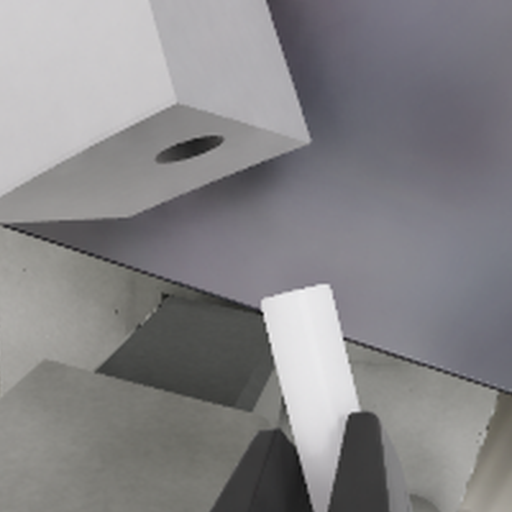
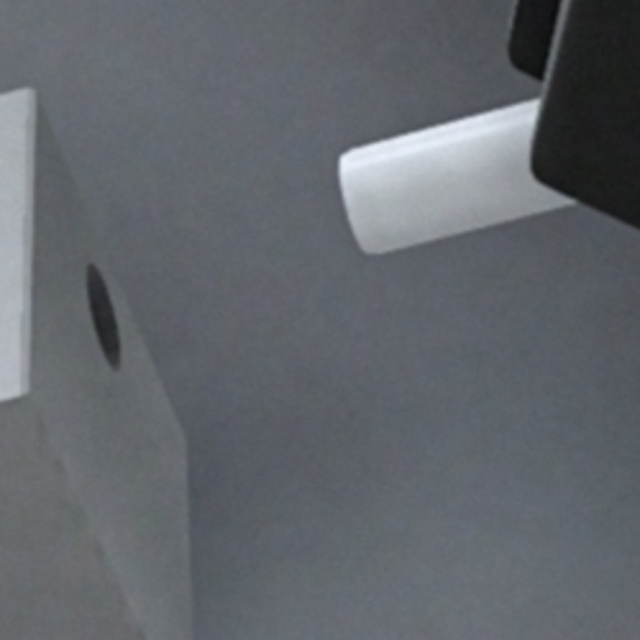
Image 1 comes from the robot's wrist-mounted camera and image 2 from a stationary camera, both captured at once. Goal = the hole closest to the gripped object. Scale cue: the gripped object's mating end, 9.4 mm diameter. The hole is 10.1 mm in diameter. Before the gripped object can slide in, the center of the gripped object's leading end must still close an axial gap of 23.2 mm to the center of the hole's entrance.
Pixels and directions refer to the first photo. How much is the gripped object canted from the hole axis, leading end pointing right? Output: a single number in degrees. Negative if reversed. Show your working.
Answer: Leading end at (294, 291)
20 mm back along its center line: (329, 435)
If it were straight, that would be at (338, 431)
The difference has a component of 10.1 px left
At about 7.33 px/mm, that's 10.1 / 7.33 = 1.4 mm
Its tail end leans asin(1.4 / 20) = 4° that way, so its leading end points right
=> 4
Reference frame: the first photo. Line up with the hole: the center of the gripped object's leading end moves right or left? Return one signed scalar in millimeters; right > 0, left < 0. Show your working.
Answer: Leading end at (294, 291), hole at (189, 149)
Gap along the axis ≈ 23.2 mm
Pushed straight in, it lands at (244, 128)
Its miss has a component of 58.6 px right
Scale that way ≈ 7.32 px/mm
Offset = 58.6 / 7.32 = 8.0 mm
=> -8.0
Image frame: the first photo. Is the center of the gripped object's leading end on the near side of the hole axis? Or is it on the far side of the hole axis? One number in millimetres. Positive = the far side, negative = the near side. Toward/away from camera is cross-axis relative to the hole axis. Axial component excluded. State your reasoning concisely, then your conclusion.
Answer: The first photo: leading end at (294, 291), hole at (189, 149)
The second photo: leading end at (355, 204), hole at (103, 316)
Let g be the gap along the axis, d the offset away from the first photo's camera, and s the offset to the right in the first photo
s ≈ 8.0 mm
In the first photo it looks 21.9 mm out along the axis: 0.97 g + 0.25 d - 0.01 s = 21.9
In the second photo it looks -4.3 mm across the axis (down is positive): 0.96 d - 0.29 s = -4.3
Solving: g = 23.2 mm, d = -2.1 mm
=> -2.1
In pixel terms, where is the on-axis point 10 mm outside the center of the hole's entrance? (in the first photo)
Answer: (209, 217)
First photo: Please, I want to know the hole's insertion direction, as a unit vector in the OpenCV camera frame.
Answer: [-0.30, -0.95, -0.09]
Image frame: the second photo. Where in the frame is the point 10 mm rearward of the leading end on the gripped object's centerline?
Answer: (464, 175)
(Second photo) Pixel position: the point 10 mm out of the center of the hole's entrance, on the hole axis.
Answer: (211, 289)
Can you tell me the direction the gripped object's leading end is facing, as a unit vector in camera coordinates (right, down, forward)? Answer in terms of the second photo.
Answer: [-0.90, 0.22, 0.38]
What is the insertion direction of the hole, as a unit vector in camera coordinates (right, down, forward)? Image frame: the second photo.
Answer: [-0.92, 0.22, 0.31]
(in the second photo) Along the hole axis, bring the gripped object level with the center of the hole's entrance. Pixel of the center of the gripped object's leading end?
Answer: (107, 268)
